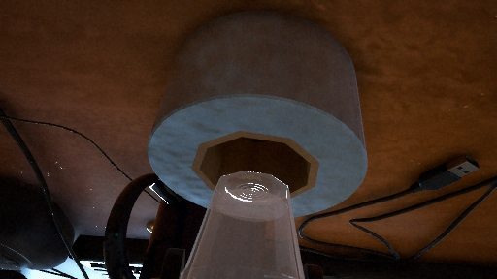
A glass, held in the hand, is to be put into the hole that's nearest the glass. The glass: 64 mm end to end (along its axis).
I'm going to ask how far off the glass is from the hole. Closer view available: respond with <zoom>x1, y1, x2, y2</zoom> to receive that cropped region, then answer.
<zoom>140, 69, 350, 279</zoom>
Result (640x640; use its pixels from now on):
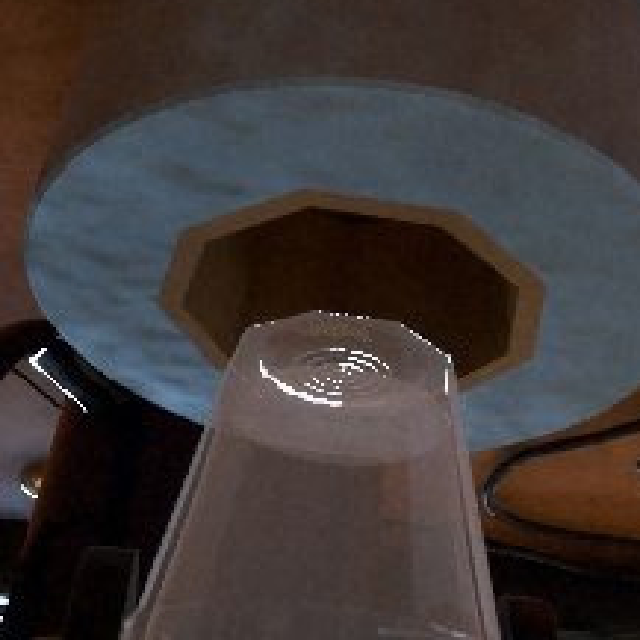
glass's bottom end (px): [341, 367]
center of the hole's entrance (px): [350, 313]
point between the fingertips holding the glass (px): [310, 594]
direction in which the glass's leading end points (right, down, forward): [0.09, -0.81, 0.58]
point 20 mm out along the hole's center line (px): [337, 444]
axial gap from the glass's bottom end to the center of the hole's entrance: 2 mm
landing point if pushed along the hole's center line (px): [342, 356]
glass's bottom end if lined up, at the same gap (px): [349, 324]
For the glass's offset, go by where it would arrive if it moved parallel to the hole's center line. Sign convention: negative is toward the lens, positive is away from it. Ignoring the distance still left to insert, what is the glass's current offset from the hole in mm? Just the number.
12
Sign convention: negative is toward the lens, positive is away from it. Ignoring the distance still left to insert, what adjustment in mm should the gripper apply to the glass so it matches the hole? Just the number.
-12
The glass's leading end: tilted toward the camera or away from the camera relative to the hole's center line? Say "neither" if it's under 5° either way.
neither
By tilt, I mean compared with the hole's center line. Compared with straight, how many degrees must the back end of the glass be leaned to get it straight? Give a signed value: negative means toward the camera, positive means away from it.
-2.1°
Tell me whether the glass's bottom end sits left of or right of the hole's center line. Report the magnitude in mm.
0 mm
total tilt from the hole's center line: 2.1°
